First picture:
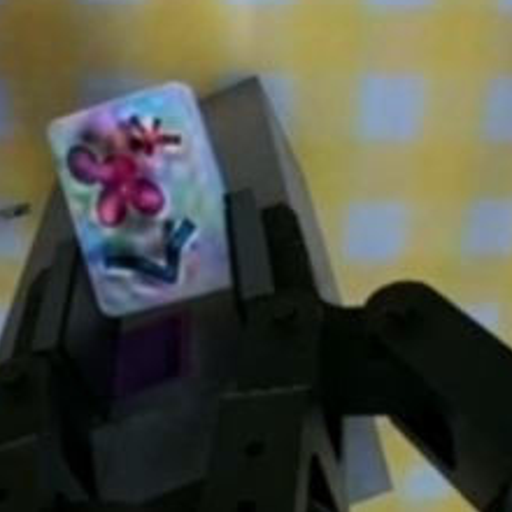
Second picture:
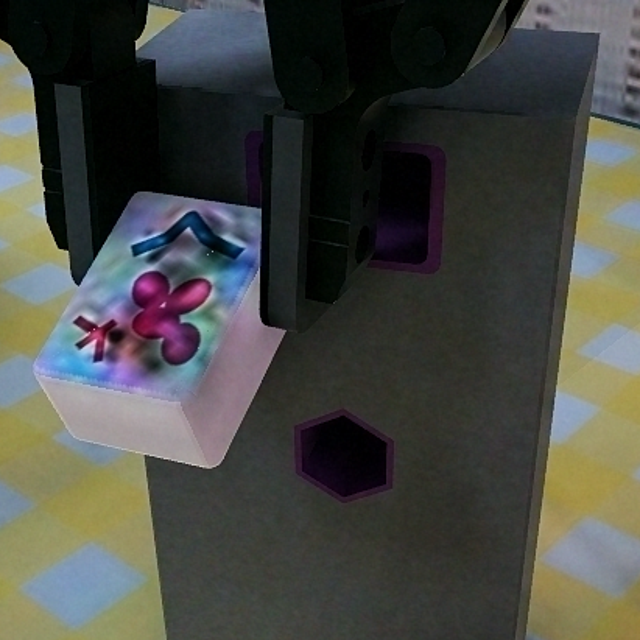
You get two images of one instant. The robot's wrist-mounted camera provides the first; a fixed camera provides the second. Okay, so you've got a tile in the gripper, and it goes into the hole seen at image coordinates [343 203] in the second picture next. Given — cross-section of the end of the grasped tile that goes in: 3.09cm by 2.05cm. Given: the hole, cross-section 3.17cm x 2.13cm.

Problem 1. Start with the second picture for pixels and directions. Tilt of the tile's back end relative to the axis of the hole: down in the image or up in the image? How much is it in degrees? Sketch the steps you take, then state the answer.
Leading end at [223, 237]
30 mm back along its center line: [152, 363]
If it were straight, that would be at [162, 315]
The difference has a component of 58.3 px down in the image
At about 5.22 px/mm, that's 58.3 / 5.22 = 11.2 mm
Its back end leans asin(11.2 / 30) = 22° that way, so its leading end points up in the image
Answer: Down, 22°

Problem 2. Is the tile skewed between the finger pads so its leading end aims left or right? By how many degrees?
0°

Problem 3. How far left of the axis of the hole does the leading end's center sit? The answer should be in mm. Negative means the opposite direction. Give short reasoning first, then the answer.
Leading end at [223, 237], hole at [343, 203]
Gap along the axis ≈ 9.3 mm
Pushed straight in, it lands at [240, 216]
Its miss has a component of 104.2 px left
Scale that way ≈ 5.23 px/mm
Offset = 104.2 / 5.23 = 19.9 mm
Answer: 19.9

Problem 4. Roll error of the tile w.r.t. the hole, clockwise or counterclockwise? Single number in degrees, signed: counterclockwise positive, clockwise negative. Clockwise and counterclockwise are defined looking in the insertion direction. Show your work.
Across its leading end, its midline runs from [151, 225] to [299, 249]
Matched to the hole, that would run from [150, 222] to [300, 252]
So it's rolled about 3° counterclockwise
Answer: 3

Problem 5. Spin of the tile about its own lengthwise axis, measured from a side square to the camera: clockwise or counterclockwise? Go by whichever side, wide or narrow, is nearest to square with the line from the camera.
Counterclockwise

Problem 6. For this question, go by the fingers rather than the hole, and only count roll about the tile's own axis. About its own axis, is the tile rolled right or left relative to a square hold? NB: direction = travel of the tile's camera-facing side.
Left

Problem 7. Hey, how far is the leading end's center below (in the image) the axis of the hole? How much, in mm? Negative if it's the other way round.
5.1

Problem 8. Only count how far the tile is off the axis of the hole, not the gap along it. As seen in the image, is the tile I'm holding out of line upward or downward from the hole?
downward

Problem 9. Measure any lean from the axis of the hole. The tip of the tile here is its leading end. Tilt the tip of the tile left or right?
Left

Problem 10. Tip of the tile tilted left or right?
Right
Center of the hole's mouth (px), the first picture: [115, 365]
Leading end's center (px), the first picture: [179, 292]
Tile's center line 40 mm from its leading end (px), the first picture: [126, 112]
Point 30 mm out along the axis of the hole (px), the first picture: [46, 262]
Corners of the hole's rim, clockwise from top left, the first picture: [61, 357], [180, 313], [179, 374], [47, 417]
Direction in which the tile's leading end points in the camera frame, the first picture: [0.28, 0.96, -0.03]
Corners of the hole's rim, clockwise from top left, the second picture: [257, 139], [432, 154], [427, 265], [262, 247]
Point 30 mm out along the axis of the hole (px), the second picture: [296, 278]
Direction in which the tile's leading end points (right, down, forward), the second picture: [0.37, -0.80, 0.47]
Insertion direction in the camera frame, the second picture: [0.28, -0.56, 0.78]
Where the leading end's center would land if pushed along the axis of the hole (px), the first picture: [197, 323]
